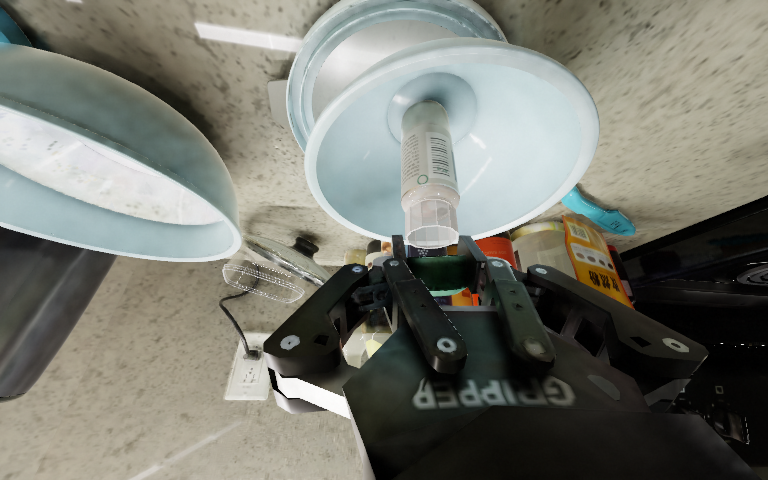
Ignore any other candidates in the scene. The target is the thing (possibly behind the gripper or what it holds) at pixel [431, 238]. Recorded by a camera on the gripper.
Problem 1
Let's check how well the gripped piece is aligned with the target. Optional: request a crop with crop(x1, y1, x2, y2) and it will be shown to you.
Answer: crop(380, 220, 490, 330)
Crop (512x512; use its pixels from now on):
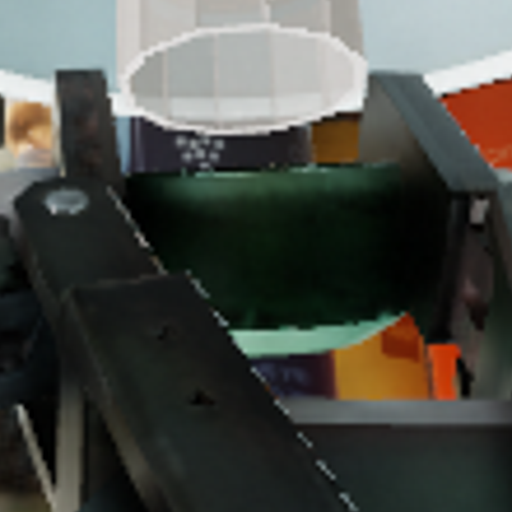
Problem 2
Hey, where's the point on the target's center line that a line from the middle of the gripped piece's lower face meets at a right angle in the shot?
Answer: (246, 166)
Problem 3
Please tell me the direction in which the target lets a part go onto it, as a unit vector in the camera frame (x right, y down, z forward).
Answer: [0.03, -0.90, 0.44]
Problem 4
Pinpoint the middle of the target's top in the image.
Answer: (240, 84)
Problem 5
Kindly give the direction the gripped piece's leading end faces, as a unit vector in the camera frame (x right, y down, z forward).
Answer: [-0.06, -1.00, 0.07]
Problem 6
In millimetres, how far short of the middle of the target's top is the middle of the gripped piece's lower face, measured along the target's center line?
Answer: 12 mm
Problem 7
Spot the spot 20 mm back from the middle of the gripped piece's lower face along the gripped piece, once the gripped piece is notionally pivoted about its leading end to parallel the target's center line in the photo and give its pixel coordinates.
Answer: (253, 311)
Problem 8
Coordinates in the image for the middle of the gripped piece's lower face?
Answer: (244, 166)
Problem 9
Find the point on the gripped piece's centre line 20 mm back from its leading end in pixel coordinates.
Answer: (256, 315)
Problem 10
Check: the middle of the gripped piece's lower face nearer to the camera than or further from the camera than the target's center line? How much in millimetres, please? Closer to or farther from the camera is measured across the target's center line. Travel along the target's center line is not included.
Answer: 0 mm
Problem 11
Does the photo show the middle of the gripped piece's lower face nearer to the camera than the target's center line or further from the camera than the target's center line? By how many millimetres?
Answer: 0 mm
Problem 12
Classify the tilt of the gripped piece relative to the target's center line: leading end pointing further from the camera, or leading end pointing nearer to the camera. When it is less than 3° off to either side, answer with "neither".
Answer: nearer
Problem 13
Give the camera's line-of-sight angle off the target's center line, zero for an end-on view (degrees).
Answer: 63.8°
